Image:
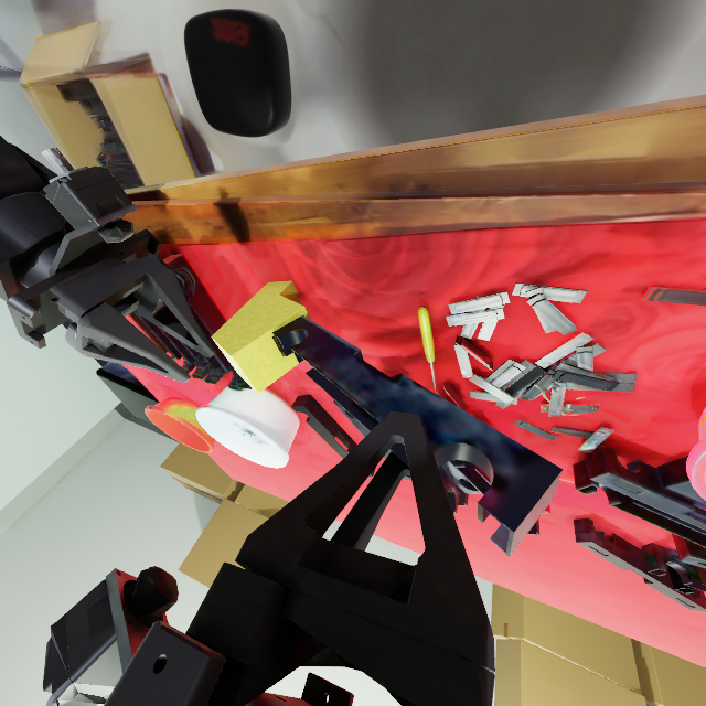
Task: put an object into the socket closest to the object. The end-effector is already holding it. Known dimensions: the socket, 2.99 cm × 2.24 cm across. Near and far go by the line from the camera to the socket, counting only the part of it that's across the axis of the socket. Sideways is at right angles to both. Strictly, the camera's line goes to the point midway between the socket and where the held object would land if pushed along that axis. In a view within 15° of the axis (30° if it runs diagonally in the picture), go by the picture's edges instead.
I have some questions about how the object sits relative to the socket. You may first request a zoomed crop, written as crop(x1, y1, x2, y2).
crop(210, 250, 390, 430)
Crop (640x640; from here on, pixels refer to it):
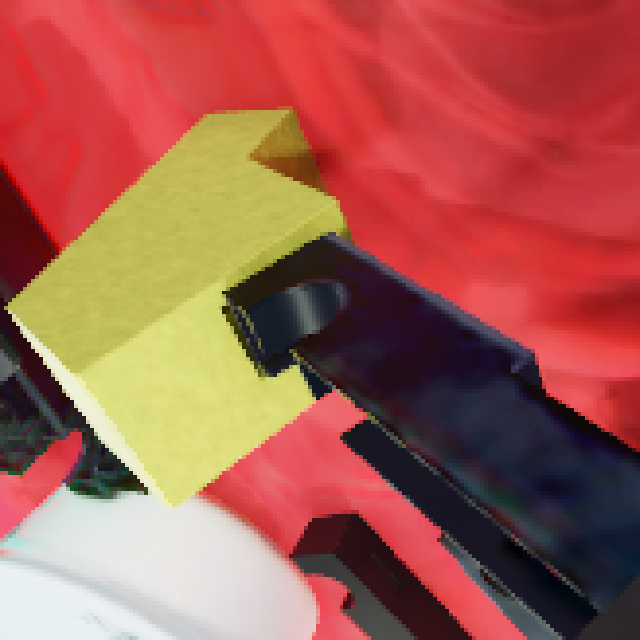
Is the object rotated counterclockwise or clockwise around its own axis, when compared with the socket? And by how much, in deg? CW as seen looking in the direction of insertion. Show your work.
Across its leading end, its midline runs from [240, 330] to [346, 268]
Matched to the socket, that would run from [241, 332] to [345, 266]
So it's rolled about 2° clockwise
=> Clockwise, 2°
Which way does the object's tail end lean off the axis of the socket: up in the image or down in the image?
Down
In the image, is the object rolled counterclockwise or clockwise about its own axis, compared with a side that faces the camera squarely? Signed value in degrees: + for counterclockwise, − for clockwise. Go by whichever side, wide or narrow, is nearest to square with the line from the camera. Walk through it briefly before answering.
Across its leading end, its midline runs from [240, 330] to [346, 268]
Square to the camera, that would run from [256, 348] to [332, 249]
So it's rolled about 25° clockwise
=> -25
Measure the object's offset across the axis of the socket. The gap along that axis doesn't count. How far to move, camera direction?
3.2 mm away from the camera.
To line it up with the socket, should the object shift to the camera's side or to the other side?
the other side
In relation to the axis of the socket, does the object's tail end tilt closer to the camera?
Yes
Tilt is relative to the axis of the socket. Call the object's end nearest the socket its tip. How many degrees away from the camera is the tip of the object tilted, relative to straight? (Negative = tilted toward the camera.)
4°
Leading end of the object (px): [294, 298]
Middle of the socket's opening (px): [293, 309]
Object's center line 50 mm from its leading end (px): [404, 380]
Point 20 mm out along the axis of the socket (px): [338, 337]
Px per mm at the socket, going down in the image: 4.3
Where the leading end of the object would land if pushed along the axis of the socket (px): [288, 295]
